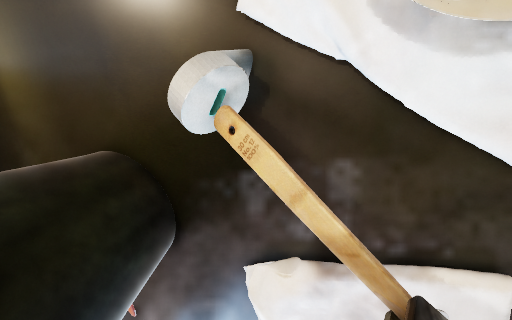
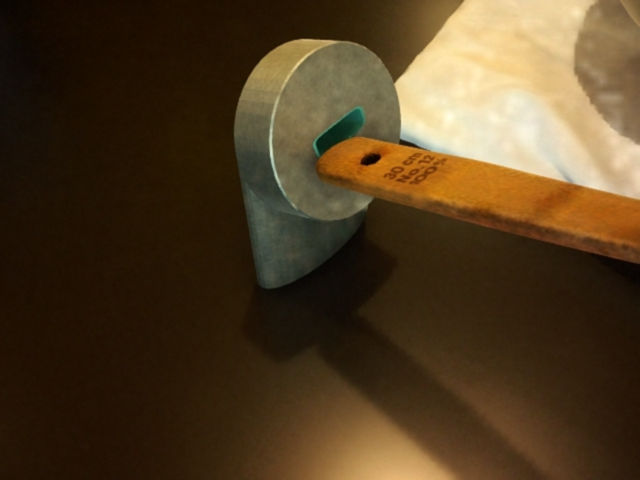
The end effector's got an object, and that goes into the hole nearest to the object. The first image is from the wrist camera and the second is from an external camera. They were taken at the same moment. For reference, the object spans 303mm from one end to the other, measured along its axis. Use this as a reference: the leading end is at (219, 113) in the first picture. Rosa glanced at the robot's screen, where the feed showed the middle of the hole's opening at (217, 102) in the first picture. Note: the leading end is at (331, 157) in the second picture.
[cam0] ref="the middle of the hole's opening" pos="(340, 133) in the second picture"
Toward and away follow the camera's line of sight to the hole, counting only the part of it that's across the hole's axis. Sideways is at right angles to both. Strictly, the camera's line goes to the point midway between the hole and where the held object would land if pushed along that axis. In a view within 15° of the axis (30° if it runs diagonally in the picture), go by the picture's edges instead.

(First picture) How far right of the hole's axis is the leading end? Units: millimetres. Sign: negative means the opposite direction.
-5

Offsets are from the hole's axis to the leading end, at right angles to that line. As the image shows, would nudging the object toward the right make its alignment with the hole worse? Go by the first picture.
No

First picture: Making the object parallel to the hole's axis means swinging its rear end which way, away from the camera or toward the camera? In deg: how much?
toward, 2 degrees

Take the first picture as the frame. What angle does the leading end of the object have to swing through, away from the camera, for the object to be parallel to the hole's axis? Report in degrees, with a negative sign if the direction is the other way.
2

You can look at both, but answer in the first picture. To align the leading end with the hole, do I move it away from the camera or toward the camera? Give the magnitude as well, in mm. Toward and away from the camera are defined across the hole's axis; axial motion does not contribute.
toward, 8 mm
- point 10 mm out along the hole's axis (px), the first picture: (225, 110)
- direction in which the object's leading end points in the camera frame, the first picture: [-0.64, -0.67, 0.37]
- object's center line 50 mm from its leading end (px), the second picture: (444, 182)
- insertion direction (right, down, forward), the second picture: [-0.67, -0.19, 0.72]
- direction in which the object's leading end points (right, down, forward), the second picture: [-0.66, -0.21, 0.72]
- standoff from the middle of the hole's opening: 2 mm
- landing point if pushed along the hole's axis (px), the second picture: (327, 156)
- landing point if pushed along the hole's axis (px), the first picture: (217, 111)
